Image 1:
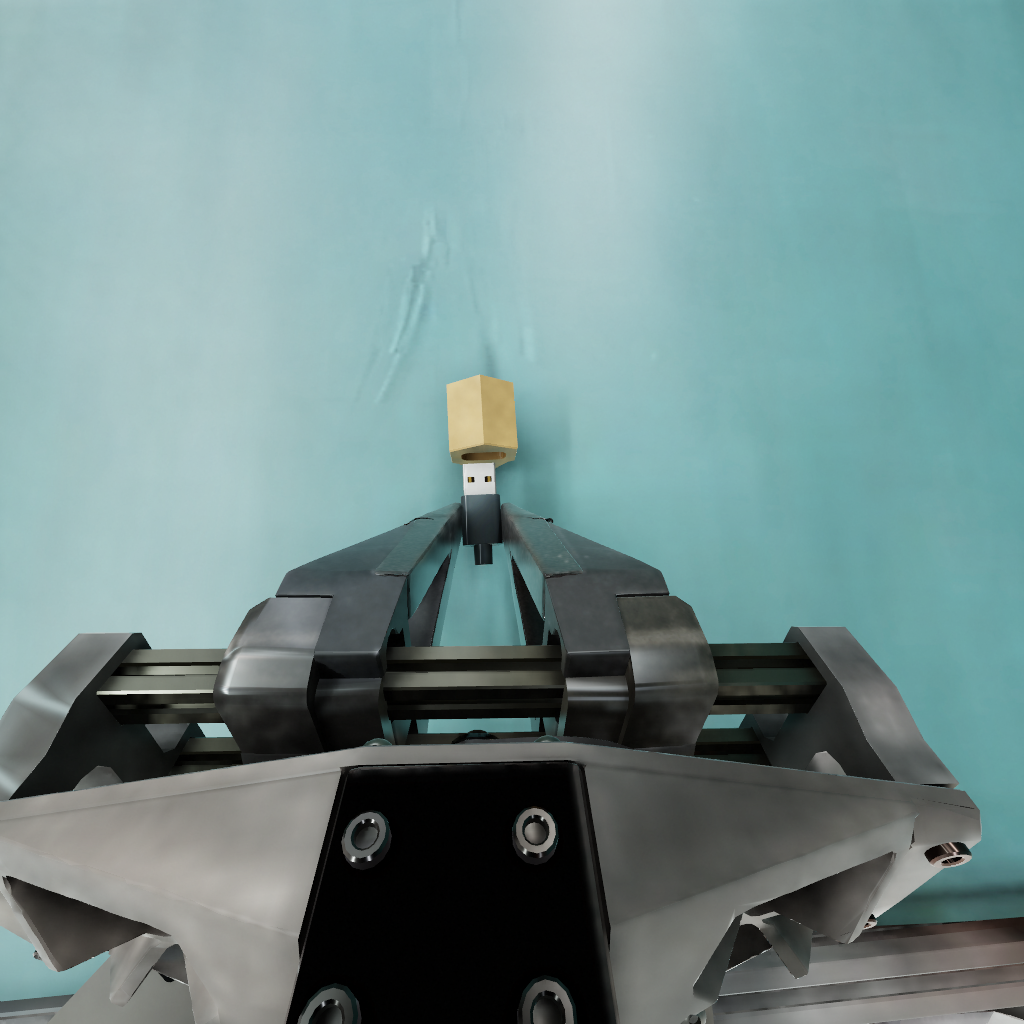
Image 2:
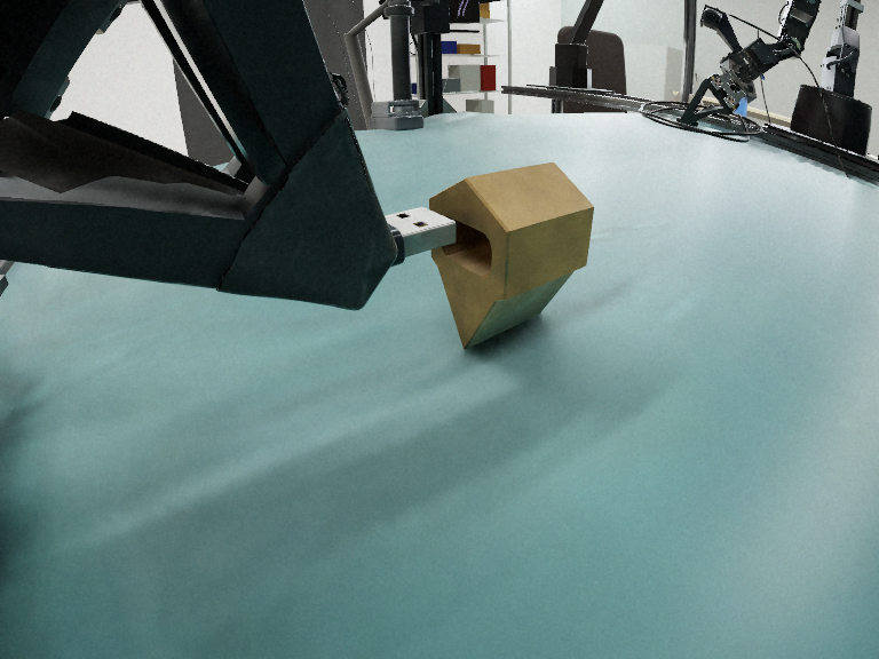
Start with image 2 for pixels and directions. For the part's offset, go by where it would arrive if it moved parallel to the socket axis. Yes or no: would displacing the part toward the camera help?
No

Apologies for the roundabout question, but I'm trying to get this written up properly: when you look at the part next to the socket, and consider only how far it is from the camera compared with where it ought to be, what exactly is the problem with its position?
It's too close to the camera

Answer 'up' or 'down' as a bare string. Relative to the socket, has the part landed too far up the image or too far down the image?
up

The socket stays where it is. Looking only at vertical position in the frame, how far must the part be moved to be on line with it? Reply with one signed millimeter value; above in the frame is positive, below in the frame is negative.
-6 mm

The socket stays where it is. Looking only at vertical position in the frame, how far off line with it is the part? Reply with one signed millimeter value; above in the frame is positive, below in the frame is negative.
+6 mm
